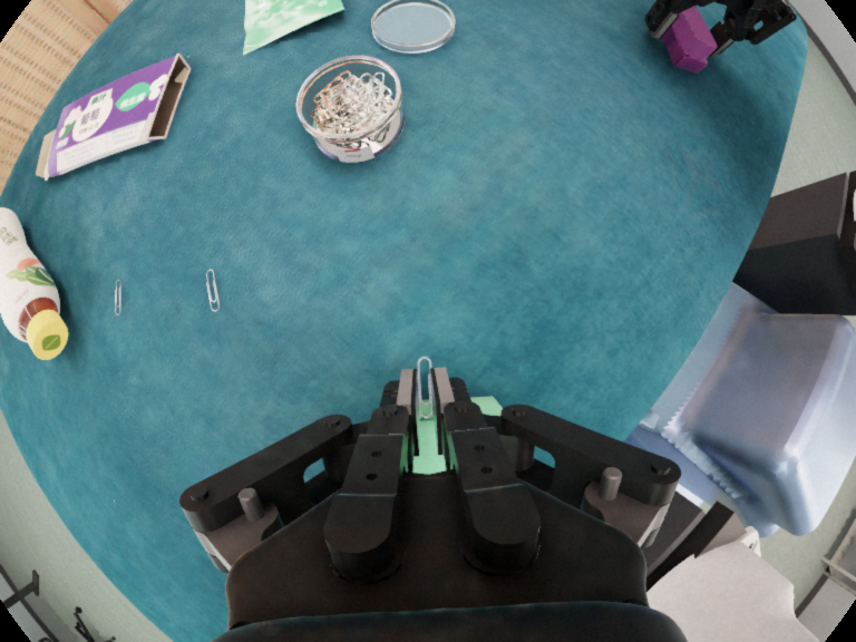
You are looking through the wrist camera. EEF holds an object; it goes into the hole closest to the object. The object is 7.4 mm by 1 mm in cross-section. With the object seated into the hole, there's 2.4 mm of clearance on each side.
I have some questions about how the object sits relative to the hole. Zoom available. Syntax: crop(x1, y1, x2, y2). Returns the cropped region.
crop(370, 350, 490, 470)
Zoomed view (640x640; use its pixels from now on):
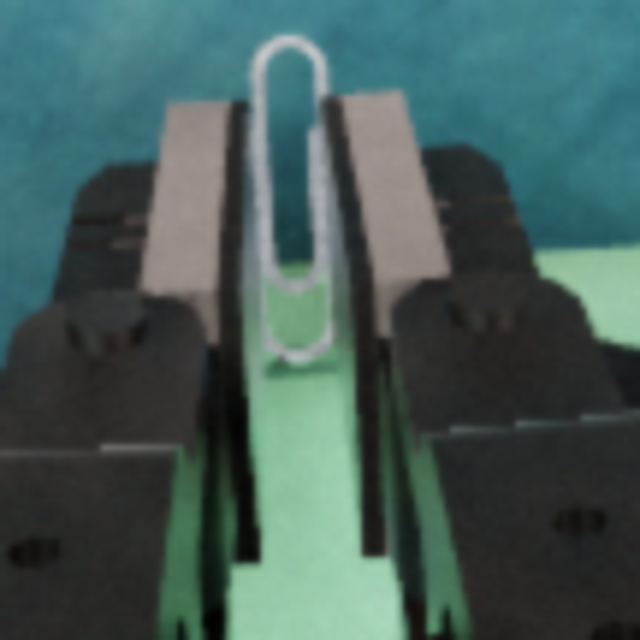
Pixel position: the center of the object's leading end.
[300, 360]
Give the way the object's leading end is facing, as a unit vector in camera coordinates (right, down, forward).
[0.06, 1.00, -0.05]
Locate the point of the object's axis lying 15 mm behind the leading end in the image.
[290, 188]
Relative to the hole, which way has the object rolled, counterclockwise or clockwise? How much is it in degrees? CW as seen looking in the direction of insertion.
Hard to tell from this view: probably between 8° clockwise and 25° counterclockwise. I'd look again from closer, or from another side.
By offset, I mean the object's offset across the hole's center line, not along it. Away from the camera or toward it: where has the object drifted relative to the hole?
Toward it
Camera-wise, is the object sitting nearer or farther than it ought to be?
nearer
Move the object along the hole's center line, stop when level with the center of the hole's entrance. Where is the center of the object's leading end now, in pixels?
[301, 381]
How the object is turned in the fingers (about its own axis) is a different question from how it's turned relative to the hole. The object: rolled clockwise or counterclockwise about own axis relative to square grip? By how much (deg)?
Hard to tell from this view: probably between 7° clockwise and 25° counterclockwise. I'd look again from closer, or from another side.
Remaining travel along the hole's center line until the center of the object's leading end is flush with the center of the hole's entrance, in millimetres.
1.9 mm
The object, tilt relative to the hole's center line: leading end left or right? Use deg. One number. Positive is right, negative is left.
1
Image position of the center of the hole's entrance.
[318, 352]
